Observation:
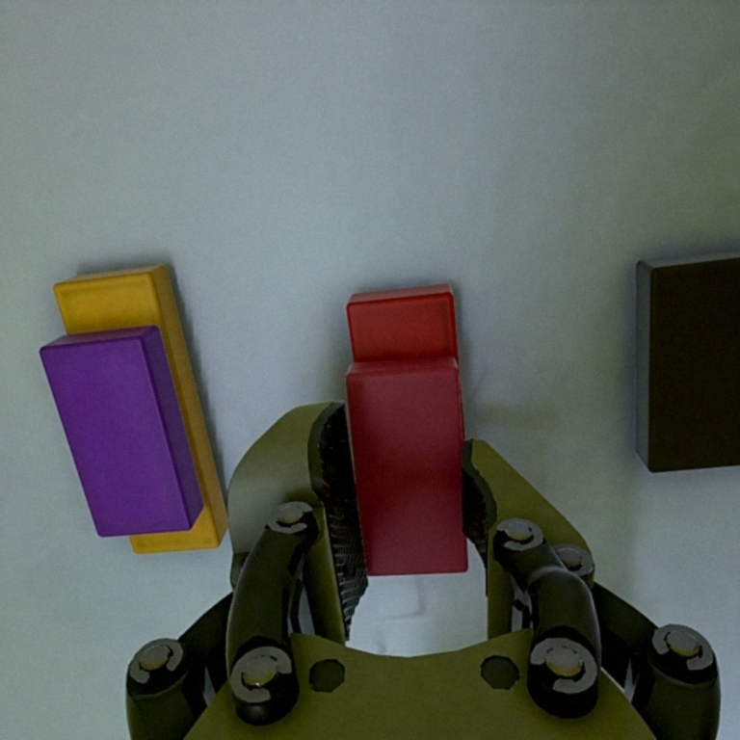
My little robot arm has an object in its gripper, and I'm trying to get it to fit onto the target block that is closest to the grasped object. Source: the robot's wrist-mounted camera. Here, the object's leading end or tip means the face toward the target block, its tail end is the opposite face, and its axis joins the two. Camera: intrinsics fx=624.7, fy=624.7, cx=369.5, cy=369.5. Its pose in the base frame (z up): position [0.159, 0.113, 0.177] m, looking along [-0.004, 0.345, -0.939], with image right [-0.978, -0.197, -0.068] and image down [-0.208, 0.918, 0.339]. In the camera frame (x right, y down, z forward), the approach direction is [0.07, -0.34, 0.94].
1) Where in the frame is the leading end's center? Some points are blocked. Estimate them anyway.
(409, 459)
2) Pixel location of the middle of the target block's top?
(410, 400)
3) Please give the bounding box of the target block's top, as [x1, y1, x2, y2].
[343, 291, 470, 496]
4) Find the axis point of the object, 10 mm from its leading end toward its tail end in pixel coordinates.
(409, 473)
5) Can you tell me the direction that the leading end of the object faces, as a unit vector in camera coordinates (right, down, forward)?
[0.06, -0.26, 0.96]
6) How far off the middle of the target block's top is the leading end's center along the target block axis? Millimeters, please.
3.4 mm
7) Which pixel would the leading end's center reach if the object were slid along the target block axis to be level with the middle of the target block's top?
(409, 453)
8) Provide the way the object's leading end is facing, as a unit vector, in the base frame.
[-0.01, 0.08, -1.00]
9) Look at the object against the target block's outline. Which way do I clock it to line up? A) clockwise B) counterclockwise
B
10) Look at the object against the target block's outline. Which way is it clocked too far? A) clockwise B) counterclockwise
A
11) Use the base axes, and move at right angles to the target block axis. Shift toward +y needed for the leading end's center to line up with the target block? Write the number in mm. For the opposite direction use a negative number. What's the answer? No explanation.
-16.4
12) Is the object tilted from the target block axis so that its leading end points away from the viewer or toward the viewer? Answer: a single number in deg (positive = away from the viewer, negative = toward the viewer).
5
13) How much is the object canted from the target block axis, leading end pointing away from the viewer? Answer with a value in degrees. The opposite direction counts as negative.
5
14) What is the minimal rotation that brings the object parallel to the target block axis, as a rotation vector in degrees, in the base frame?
[-5, -1, 0]
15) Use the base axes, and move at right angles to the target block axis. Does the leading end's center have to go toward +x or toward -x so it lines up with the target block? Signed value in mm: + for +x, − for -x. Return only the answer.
3.5
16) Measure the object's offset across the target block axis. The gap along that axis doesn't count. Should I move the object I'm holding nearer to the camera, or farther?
I should move it nearer.
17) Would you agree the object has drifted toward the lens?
No
